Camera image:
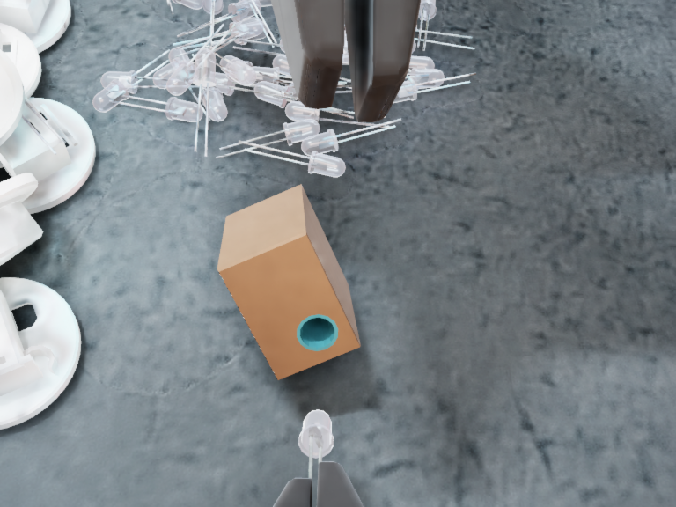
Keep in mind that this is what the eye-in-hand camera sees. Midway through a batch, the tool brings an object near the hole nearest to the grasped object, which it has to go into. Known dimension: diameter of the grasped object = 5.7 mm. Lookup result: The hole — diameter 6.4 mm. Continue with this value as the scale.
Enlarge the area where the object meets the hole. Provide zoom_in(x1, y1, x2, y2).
zoom_in(120, 167, 460, 507)
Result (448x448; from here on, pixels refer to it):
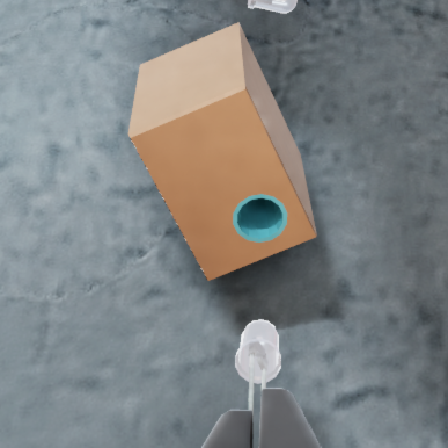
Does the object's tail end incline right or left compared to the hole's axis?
left
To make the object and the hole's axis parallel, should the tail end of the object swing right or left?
right
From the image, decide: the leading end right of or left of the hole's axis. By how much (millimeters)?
left, 1.3 mm
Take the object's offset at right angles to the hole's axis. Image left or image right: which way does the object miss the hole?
Image left
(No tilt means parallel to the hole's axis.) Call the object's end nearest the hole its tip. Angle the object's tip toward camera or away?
toward
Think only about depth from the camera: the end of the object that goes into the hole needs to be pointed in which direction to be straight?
Toward the camera
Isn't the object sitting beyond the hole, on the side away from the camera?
Yes
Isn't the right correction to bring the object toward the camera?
Yes
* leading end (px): (260, 330)
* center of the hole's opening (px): (260, 218)
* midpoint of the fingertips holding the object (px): (257, 442)
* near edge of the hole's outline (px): (258, 198)
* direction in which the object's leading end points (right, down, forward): [0.01, -0.25, 0.97]
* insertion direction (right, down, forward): [-0.08, -0.40, 0.92]
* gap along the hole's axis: 12.4 mm
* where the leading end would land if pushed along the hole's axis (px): (256, 278)
